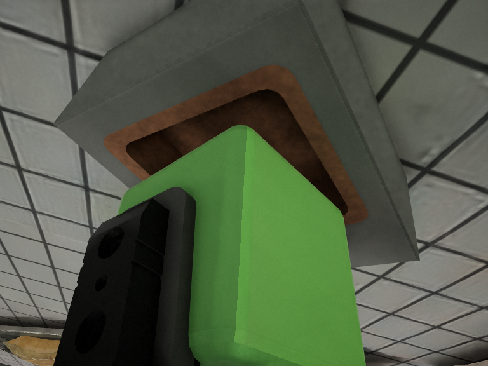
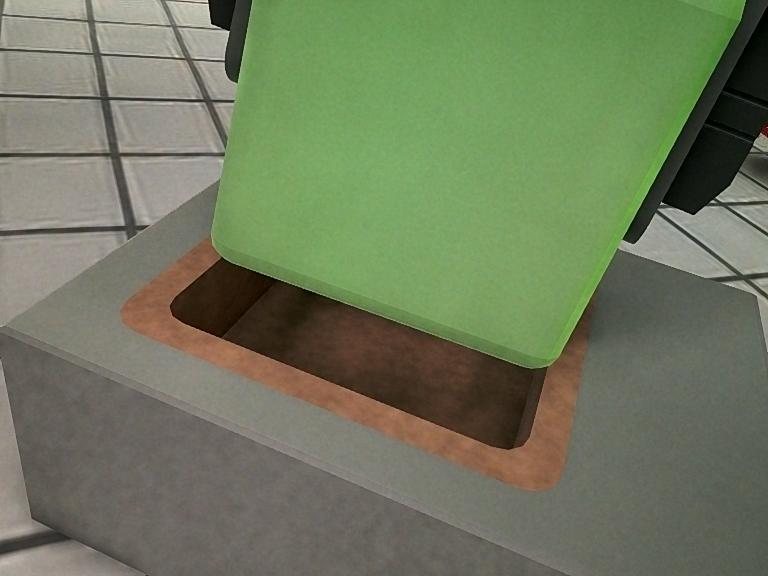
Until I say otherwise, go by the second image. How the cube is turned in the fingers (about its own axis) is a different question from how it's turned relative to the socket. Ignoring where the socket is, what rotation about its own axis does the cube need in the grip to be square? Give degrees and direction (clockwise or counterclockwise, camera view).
8° clockwise

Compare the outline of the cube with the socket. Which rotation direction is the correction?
Clockwise

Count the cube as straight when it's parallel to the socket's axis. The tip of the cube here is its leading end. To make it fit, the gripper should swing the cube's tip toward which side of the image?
Right

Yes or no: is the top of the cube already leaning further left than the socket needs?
no

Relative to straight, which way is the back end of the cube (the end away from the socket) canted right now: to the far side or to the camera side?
Far side

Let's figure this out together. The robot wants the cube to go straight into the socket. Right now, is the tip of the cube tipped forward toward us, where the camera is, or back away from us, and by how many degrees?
Forward toward us, 4 degrees.

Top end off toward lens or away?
away
